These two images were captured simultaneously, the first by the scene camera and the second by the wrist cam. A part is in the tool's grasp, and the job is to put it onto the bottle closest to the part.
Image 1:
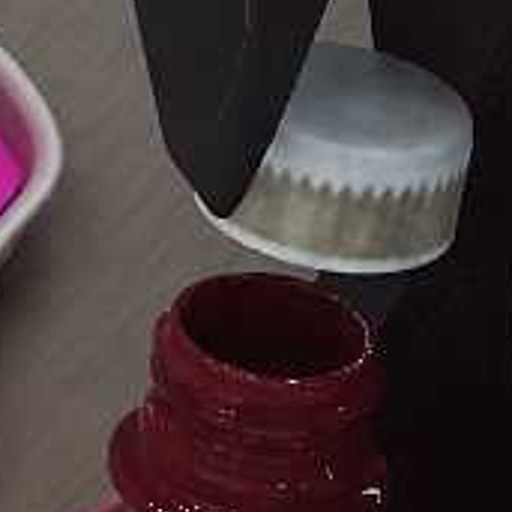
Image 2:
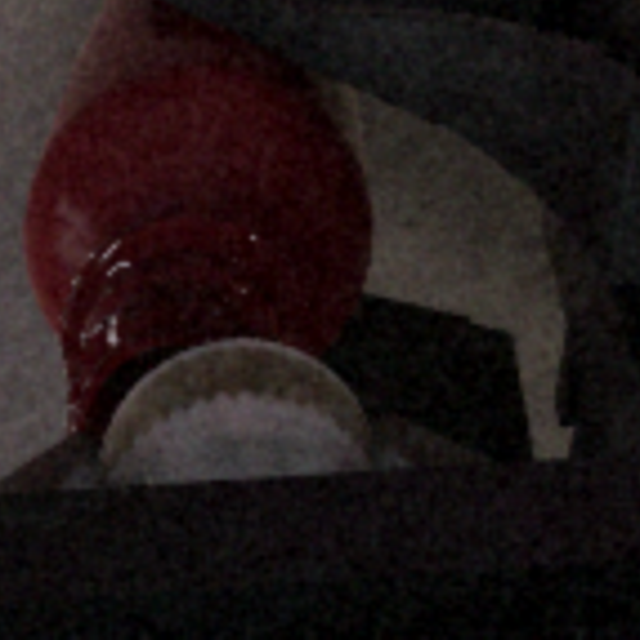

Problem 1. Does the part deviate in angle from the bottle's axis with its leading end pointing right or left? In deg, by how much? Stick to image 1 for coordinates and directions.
Left, 2°
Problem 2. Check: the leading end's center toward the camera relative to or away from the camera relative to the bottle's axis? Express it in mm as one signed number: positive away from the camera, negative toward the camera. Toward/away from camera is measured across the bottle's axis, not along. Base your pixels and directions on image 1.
+7
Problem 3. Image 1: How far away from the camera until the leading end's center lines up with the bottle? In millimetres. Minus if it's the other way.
-7
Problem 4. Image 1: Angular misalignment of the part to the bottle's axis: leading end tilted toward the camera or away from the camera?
Toward
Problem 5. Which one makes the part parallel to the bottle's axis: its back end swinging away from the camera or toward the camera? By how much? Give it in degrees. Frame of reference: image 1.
Toward, 3°
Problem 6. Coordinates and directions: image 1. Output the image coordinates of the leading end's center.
(323, 210)
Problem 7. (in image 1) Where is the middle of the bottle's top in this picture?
(273, 325)
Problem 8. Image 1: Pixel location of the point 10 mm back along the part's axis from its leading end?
(339, 133)
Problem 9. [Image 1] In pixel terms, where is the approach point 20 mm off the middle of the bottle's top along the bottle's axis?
(298, 176)
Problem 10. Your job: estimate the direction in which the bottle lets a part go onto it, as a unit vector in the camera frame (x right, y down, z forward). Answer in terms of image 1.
[-0.08, 0.85, 0.52]
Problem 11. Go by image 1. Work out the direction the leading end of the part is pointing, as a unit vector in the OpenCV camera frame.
[-0.12, 0.88, 0.47]
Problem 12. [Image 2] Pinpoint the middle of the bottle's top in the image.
(177, 431)
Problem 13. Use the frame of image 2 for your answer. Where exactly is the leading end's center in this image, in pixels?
(237, 471)
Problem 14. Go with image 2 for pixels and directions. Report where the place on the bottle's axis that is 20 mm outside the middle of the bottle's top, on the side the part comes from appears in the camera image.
(164, 554)
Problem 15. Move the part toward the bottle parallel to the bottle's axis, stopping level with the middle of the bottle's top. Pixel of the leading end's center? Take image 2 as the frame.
(239, 404)
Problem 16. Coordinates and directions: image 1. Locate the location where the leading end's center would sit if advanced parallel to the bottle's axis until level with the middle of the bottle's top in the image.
(307, 299)
